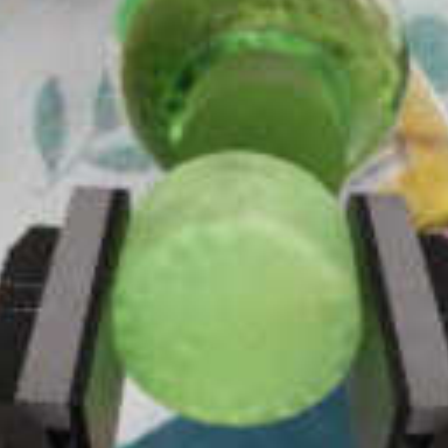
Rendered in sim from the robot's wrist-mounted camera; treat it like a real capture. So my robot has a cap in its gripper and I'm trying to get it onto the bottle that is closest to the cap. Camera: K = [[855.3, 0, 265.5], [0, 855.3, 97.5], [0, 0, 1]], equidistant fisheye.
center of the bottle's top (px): (261, 163)
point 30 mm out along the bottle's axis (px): (264, 263)
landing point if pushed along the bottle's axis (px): (240, 178)
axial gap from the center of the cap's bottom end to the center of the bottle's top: 23.4 mm
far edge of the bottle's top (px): (261, 238)
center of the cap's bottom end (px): (238, 255)
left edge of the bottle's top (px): (176, 162)
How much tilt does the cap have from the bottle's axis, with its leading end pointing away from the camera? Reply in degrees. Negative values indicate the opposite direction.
1
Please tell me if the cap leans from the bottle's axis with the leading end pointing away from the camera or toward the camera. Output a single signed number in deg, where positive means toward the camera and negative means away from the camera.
-1
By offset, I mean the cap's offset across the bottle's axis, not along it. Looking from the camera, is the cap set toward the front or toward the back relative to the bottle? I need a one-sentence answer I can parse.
It is set toward the back.
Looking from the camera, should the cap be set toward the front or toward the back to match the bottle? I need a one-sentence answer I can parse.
It should be set toward the front.
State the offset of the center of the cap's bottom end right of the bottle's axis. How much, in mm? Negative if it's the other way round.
-3.2
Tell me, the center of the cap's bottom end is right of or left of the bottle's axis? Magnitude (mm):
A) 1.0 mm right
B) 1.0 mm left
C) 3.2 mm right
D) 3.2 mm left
D
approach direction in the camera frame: [-0.01, -0.34, 0.94]
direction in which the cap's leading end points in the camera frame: [0.00, -0.33, 0.95]
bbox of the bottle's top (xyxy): [176, 82, 346, 237]
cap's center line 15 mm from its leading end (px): (235, 319)
